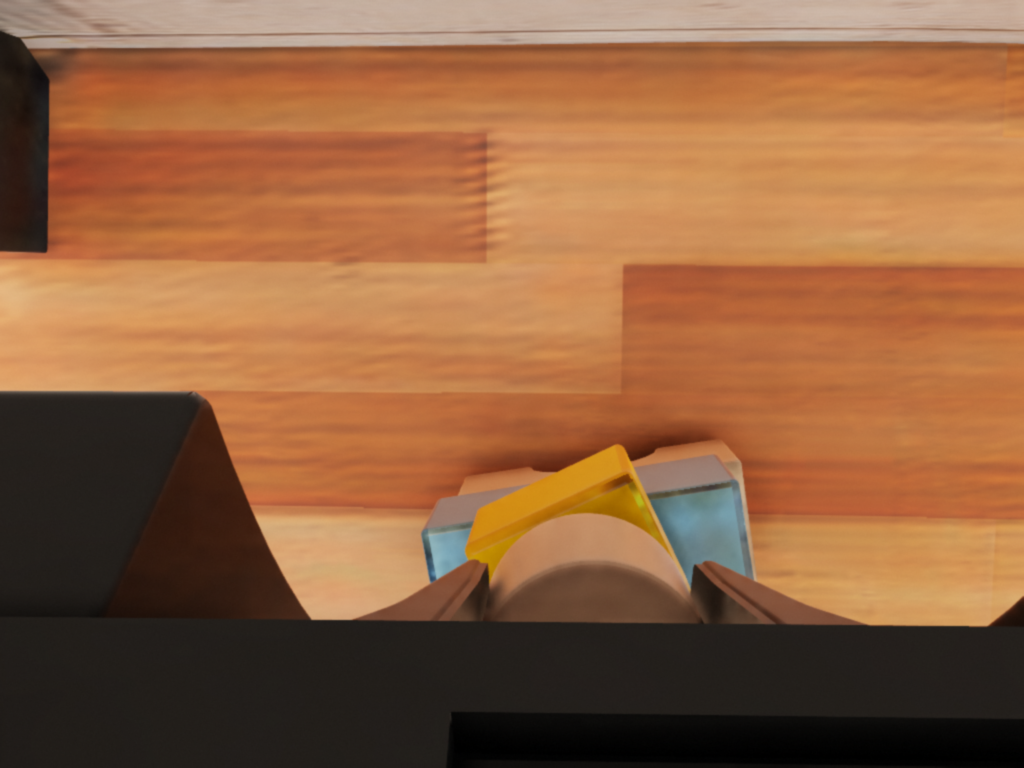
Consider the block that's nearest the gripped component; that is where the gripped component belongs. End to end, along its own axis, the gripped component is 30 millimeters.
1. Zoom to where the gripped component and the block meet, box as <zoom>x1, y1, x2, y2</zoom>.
<zoom>360, 328, 800, 768</zoom>
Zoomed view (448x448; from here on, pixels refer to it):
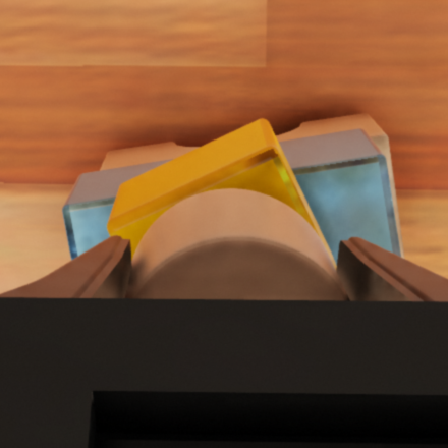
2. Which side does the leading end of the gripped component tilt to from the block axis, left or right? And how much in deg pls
0 degrees
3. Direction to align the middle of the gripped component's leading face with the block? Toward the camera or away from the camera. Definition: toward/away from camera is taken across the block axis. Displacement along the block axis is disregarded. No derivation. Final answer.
away
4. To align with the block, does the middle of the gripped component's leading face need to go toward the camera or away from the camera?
away
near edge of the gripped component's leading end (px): x=223, y=187
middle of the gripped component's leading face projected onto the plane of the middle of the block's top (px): x=228, y=253
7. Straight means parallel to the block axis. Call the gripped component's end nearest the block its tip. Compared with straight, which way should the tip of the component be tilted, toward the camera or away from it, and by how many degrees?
Toward the camera, 2°
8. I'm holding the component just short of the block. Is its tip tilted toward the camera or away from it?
Away from the camera.
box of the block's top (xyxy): [102, 145, 355, 388]
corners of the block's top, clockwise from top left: x=102, y=225, x=275, y=145, x=355, y=310, x=183, y=388
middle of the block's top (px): x=228, y=268
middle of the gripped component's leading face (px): x=230, y=288
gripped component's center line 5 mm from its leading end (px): x=231, y=298
